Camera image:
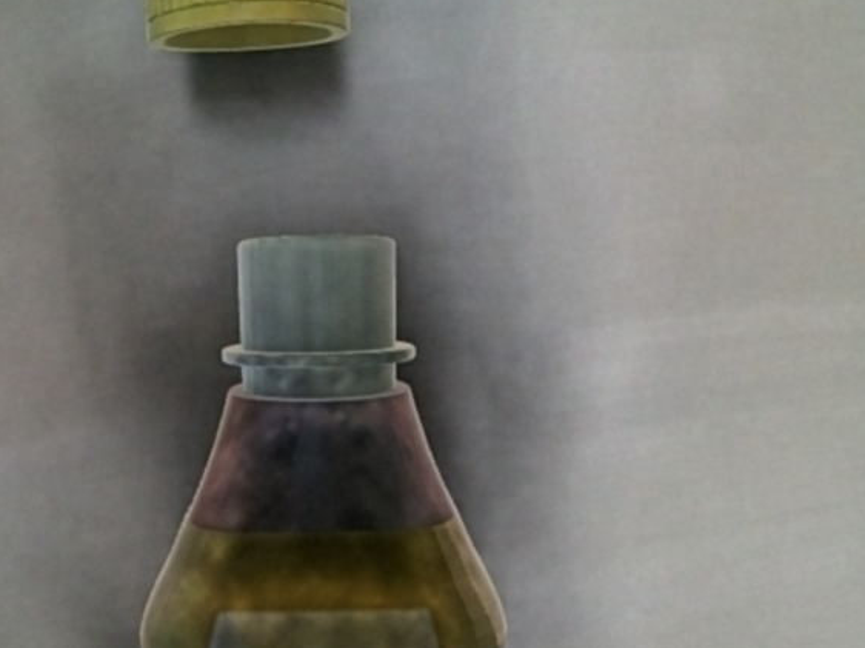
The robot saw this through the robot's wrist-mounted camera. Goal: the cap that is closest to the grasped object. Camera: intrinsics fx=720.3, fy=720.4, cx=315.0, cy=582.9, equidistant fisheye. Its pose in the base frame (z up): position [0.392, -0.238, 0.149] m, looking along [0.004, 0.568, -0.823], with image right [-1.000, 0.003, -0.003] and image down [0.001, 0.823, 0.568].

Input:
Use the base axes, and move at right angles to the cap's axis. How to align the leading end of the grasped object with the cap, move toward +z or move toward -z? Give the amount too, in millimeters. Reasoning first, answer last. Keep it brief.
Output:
Move to the right ≈ -9.4 mm, along [-1.00, -0.02, -0.04]
Move further from the camera ≈ -2.2 mm, along [0.04, 0.00, -1.00]
z: -9.4 × -0.04 + -2.2 × -1.0 = 2.6 mm
Final answer: +z, 2.6 mm
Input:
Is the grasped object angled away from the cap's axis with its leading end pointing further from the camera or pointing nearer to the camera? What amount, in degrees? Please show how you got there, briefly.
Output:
Leading end at x=316, y=239
50 mm back along its center line: x=321, y=526
If it were straight, that would be at x=322, y=505
The difference has a component of 24.5 px nearer to the camera
At about 2.65 px/mm, that's 24.5 / 2.65 = 9.2 mm
Its rear end leans asin(9.2 / 50) = 11° that way, so its leading end points further from the camera
Final answer: Further, 11°
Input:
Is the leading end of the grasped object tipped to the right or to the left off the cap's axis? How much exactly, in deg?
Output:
Right, 1°
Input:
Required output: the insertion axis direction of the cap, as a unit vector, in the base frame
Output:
[0.02, -1.00, 0.00]
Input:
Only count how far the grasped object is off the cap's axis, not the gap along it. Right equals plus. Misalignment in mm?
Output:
9.4 mm
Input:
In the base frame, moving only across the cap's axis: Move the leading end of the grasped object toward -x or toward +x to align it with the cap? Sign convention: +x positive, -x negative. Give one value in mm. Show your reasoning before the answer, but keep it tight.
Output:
Move to the right ≈ -9.4 mm, along [-1.00, -0.02, -0.04]
Move further from the camera ≈ -2.2 mm, along [0.04, 0.00, -1.00]
x: -9.4 × -1.0 + -2.2 × 0.04 = 9.3 mm
Final answer: 9.3
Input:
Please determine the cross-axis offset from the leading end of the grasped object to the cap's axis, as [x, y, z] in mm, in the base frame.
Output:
[9.3, 0.2, 2.6]
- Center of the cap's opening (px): x=248, y=37
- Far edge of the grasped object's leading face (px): x=313, y=243
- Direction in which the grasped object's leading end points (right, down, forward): [-0.02, -0.91, -0.41]
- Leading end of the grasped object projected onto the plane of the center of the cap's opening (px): x=310, y=36
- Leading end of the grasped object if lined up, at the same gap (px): x=257, y=243
